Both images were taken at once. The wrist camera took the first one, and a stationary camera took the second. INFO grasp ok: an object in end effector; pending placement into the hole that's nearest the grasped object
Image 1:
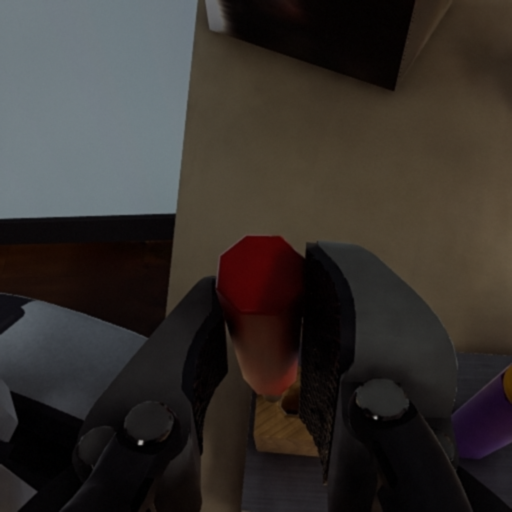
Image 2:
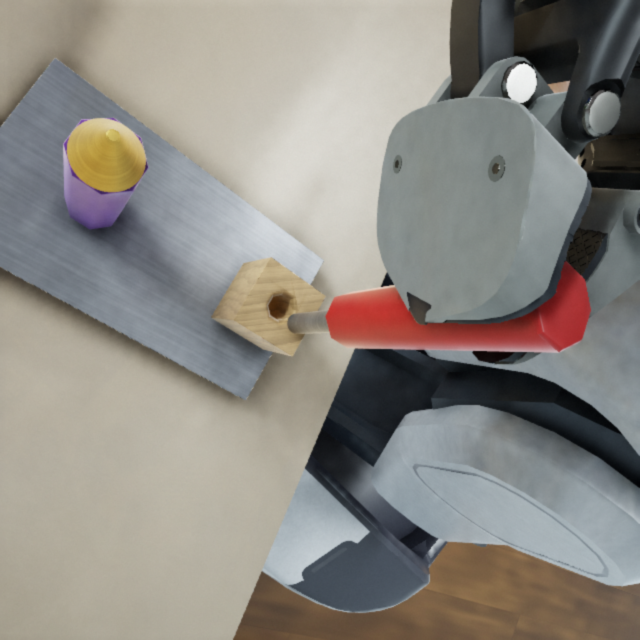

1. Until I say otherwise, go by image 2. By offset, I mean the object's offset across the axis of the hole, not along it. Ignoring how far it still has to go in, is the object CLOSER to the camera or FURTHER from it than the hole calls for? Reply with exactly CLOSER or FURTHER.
FURTHER

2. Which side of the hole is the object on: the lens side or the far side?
the far side

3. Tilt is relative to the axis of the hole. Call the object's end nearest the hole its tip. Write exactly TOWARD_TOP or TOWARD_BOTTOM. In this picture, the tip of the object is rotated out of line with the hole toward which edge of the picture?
TOWARD_BOTTOM

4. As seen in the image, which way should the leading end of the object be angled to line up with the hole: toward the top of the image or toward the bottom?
top

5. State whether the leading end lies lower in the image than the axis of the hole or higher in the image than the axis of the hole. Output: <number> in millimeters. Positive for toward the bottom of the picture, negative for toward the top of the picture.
6

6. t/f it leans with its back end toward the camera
false
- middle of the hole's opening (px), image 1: [292, 400]
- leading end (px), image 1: [272, 392]
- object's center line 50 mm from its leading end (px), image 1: [269, 361]
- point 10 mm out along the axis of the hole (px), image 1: [293, 394]
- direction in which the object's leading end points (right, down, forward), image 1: [0.05, 0.45, 0.89]
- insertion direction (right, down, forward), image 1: [0.05, 0.52, 0.85]
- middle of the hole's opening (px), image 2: [282, 307]
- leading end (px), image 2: [295, 323]
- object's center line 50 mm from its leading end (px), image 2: [364, 318]
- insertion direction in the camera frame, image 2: [-0.47, -0.03, 0.88]
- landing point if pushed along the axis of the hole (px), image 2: [295, 323]
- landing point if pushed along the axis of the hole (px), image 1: [272, 392]
